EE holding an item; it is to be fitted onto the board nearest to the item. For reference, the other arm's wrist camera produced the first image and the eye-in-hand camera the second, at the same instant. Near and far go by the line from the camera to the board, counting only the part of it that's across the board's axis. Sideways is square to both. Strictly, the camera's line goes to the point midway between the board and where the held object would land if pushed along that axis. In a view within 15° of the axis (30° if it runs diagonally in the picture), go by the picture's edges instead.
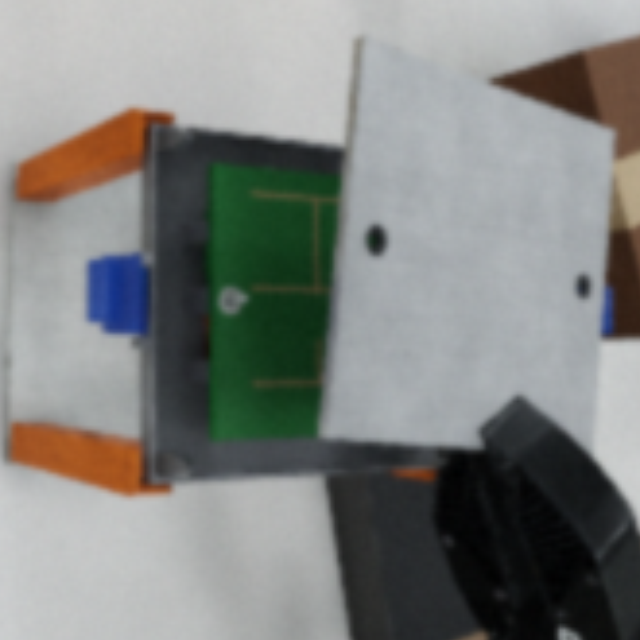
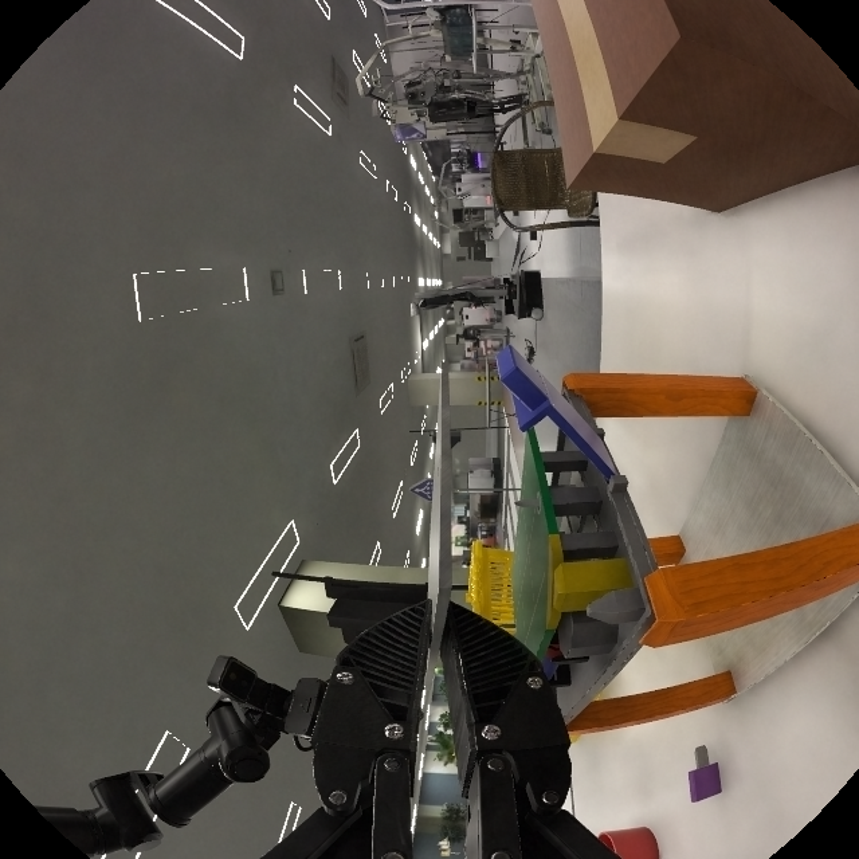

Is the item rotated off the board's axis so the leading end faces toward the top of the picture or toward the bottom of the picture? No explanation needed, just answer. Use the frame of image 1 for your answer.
Up
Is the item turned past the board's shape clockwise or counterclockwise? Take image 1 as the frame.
clockwise
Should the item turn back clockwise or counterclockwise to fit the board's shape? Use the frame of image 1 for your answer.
counterclockwise
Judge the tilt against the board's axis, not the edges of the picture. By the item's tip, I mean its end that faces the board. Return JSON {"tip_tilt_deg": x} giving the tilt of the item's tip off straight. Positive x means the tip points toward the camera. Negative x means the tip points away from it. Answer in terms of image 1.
{"tip_tilt_deg": 7}
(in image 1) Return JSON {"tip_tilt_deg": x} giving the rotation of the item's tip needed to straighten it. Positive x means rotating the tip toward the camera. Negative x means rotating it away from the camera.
{"tip_tilt_deg": -7}
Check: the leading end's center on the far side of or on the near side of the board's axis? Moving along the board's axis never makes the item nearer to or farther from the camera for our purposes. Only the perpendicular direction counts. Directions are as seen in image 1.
Far side
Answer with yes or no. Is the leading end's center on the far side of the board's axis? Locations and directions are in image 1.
Yes
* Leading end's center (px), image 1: (479, 265)
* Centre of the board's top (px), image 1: (355, 304)
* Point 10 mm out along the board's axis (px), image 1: (373, 303)
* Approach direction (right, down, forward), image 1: [-0.41, 0.08, 0.91]
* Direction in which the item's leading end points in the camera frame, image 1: [-0.52, 0.01, 0.86]
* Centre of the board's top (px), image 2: (525, 578)
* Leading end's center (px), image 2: (439, 542)
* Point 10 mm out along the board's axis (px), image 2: (506, 579)
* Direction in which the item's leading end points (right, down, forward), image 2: [1.00, 0.05, 0.00]
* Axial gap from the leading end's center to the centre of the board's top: 45.6 mm
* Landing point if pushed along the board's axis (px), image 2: (526, 541)
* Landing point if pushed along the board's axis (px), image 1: (387, 274)
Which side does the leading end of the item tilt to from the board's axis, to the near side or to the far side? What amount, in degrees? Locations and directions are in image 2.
Far side, 8°
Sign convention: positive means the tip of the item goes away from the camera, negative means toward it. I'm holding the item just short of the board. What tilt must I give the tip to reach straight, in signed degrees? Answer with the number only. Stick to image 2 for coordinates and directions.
-8
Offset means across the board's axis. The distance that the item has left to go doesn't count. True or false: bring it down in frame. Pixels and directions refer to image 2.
True
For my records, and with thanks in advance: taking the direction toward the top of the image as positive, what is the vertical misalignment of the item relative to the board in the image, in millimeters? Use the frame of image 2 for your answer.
+19.6 mm
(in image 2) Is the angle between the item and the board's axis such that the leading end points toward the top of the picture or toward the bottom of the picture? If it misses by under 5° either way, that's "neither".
neither
